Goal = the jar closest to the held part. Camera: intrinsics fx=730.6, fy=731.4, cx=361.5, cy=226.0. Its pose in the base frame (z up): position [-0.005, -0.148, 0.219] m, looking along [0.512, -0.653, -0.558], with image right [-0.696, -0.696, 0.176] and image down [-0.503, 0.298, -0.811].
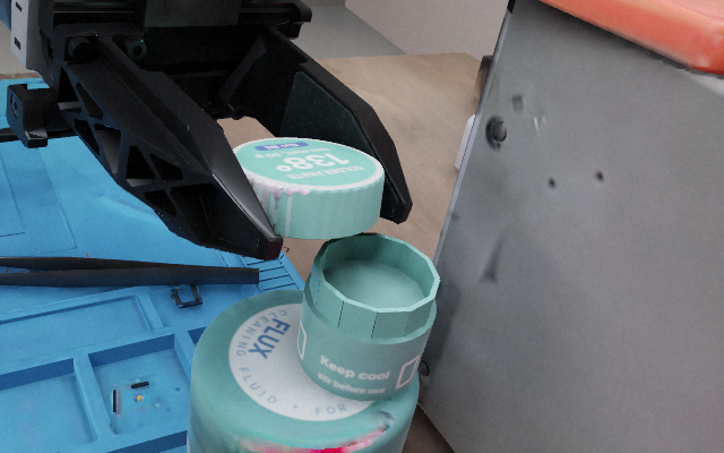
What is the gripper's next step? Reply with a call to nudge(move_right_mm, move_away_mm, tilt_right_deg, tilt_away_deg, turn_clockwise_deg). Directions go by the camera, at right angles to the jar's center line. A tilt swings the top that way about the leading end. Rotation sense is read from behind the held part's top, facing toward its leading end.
nudge(21.3, -3.0, 4, -11, 0)

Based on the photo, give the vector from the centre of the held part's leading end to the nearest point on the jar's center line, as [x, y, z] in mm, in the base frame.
[-18.3, -11.3, 0.0]

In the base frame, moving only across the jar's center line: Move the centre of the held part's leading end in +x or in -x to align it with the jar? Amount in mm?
-x, 18 mm

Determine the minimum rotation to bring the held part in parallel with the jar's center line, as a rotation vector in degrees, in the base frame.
[-6, -10, 0]
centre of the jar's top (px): [377, 269]
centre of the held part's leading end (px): [302, 207]
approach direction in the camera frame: [-0.18, 0.81, 0.56]
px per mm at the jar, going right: 4.0
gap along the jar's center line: 12 mm
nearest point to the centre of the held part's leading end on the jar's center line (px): [386, 231]
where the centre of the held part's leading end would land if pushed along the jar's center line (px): [296, 246]
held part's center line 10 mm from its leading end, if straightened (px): [308, 173]
